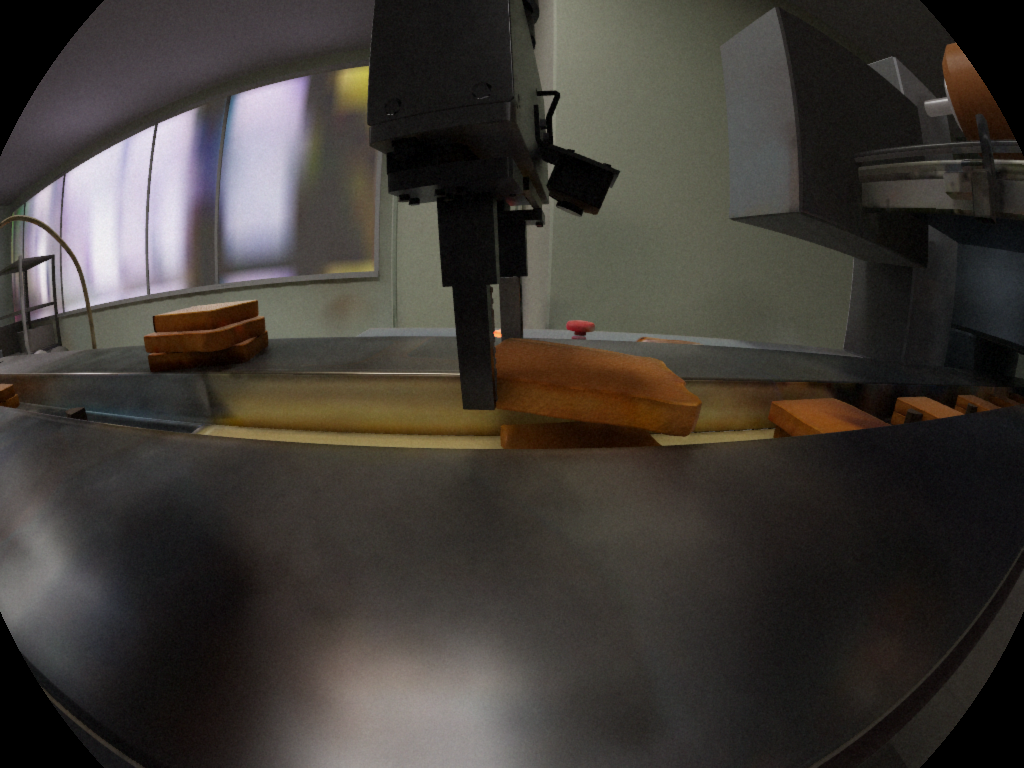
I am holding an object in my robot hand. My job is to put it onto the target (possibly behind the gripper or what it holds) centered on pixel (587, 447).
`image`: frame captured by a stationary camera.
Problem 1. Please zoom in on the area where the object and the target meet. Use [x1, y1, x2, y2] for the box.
[400, 240, 820, 660]
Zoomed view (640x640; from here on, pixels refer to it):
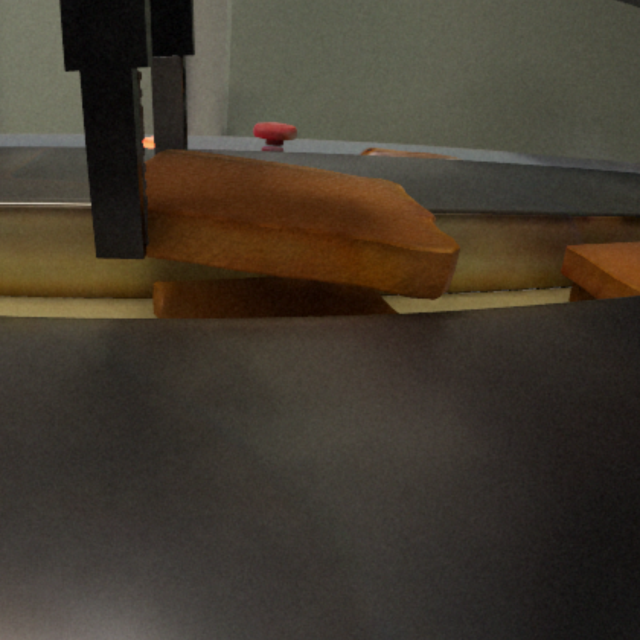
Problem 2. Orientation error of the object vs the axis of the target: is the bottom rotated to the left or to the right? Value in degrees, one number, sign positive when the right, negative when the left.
-4
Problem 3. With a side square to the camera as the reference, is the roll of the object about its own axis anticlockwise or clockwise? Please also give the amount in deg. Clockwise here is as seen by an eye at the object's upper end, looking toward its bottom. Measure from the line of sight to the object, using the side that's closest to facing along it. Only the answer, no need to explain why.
anticlockwise, 1 deg
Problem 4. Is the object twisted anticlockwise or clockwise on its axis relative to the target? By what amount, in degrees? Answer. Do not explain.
clockwise, 18 deg
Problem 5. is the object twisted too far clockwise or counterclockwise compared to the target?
clockwise
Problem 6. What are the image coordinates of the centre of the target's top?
(286, 315)
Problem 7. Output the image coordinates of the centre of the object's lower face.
(279, 231)
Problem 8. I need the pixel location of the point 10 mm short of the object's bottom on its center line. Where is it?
(284, 199)
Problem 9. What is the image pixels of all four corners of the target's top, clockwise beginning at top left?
(149, 276), (359, 271), (448, 358), (170, 380)
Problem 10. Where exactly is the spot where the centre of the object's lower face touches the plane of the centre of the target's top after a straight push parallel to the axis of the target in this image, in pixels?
(271, 315)
